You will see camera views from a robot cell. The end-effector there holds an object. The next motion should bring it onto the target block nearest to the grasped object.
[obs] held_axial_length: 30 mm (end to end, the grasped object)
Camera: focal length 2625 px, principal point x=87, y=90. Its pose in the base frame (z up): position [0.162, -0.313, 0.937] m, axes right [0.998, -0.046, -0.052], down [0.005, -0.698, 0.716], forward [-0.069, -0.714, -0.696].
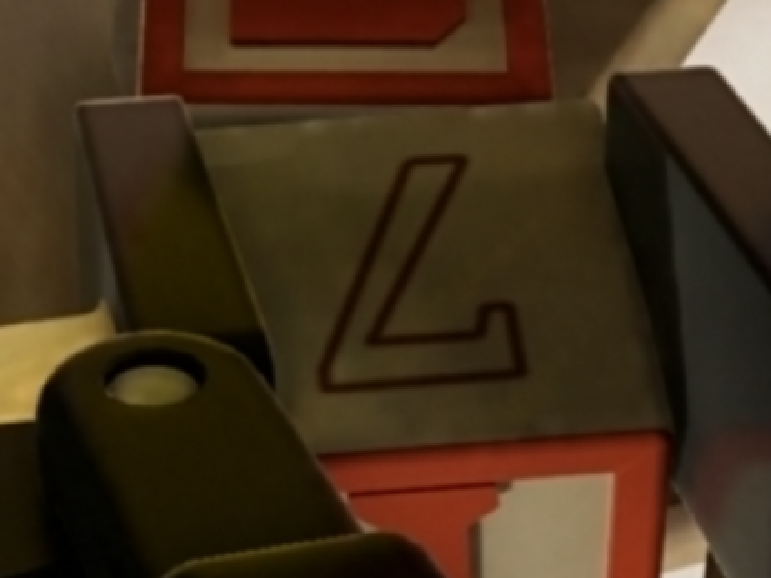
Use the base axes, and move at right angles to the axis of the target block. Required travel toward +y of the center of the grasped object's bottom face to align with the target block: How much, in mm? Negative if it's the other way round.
-2.3

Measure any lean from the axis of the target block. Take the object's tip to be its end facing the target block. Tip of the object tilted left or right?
Left

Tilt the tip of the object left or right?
Right

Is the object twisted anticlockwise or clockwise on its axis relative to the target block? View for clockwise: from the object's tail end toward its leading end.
Anticlockwise

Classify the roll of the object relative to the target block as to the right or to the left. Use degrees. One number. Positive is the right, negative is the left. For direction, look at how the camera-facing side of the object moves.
-3

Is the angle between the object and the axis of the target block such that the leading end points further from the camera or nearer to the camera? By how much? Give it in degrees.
1 degree further

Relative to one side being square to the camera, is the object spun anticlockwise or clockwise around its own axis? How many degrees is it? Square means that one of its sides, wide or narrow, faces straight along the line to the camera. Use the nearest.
4 degrees clockwise

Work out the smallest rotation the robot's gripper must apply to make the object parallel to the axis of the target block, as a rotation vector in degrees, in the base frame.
[2, -4, 0]

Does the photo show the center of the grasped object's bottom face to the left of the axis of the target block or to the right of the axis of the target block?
Right

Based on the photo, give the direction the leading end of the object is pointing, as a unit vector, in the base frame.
[-0.07, -0.03, -1.00]

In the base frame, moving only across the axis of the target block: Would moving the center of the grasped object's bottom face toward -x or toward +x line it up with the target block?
-x

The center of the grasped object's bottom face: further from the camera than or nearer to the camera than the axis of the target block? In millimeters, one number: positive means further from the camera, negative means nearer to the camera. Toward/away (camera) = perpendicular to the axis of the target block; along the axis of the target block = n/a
-2.1

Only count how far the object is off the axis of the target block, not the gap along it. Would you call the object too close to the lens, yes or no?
Yes

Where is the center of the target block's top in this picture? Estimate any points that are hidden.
x=341, y=241

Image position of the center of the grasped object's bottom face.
x=388, y=252

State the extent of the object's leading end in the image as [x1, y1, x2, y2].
[170, 89, 601, 396]

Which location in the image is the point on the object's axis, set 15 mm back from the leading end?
x=410, y=411

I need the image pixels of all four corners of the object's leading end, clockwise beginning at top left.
x=170, y=125, x=601, y=89, x=586, y=367, x=198, y=396

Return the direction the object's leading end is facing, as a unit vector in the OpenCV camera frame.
[-0.02, -0.69, 0.72]

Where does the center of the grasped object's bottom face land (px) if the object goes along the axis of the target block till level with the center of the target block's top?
x=387, y=221

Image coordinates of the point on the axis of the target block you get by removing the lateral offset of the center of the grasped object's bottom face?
x=341, y=271
